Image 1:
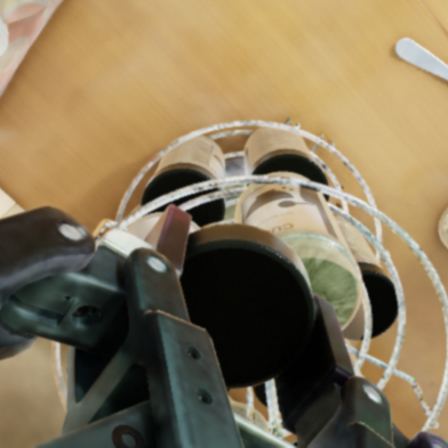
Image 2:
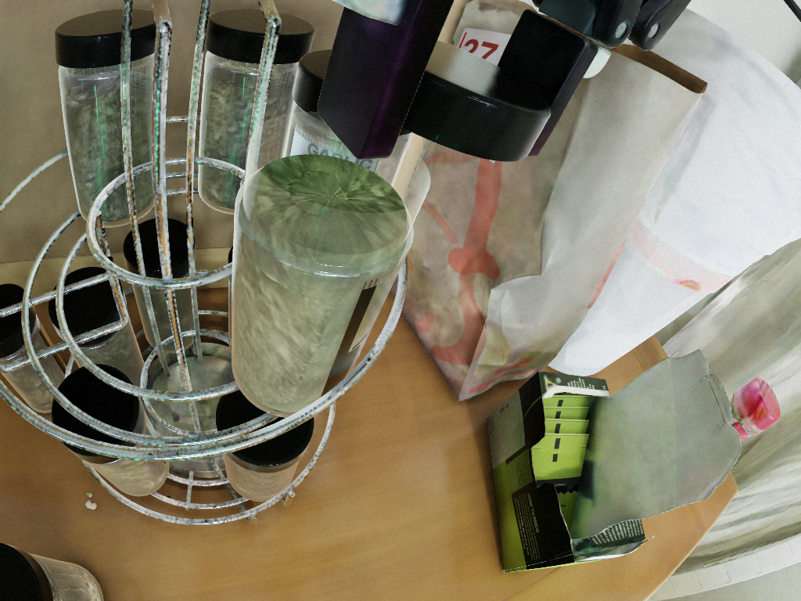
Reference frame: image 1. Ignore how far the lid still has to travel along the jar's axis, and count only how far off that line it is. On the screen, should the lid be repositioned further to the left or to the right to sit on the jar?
It should be repositioned further to the right.
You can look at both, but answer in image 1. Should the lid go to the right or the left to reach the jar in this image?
The right
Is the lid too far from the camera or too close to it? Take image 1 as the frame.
Too close to the camera, by 15.7 mm.
